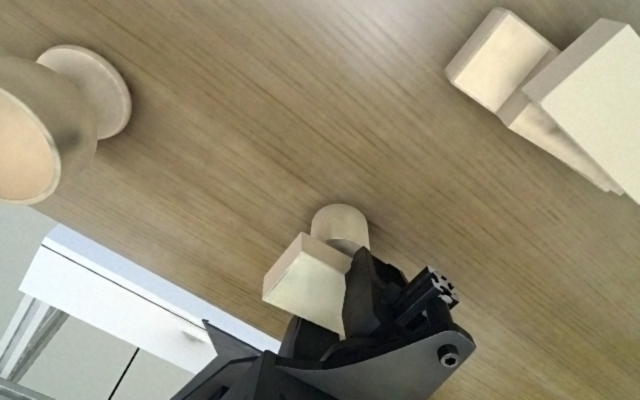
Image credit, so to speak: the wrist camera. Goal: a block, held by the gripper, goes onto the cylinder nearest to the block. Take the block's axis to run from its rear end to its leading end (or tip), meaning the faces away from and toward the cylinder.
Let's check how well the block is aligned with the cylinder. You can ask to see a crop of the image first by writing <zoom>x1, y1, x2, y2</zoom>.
<zoom>240, 160, 480, 400</zoom>
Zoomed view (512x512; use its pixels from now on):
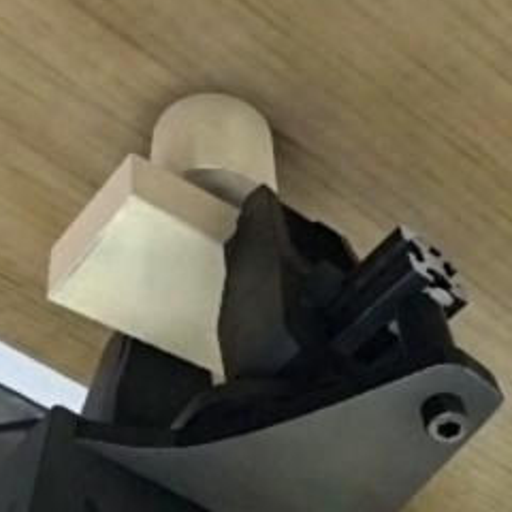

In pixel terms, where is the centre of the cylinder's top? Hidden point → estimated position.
(211, 221)

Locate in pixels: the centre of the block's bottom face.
(210, 262)

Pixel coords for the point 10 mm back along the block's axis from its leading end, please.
(214, 296)

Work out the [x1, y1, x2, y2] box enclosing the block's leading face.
[50, 150, 362, 354]

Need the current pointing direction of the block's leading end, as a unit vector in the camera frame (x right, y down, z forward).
[-0.05, -0.51, 0.86]

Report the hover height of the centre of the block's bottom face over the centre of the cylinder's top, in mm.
6.8 mm

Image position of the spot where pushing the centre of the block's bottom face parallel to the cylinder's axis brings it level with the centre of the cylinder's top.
(210, 240)

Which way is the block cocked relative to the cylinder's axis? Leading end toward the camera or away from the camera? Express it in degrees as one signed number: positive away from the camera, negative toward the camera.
+1.0

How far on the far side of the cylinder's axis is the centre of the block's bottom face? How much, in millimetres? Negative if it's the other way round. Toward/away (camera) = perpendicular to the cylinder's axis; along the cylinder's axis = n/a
+5.5

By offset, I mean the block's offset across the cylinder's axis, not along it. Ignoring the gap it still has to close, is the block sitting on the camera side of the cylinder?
No
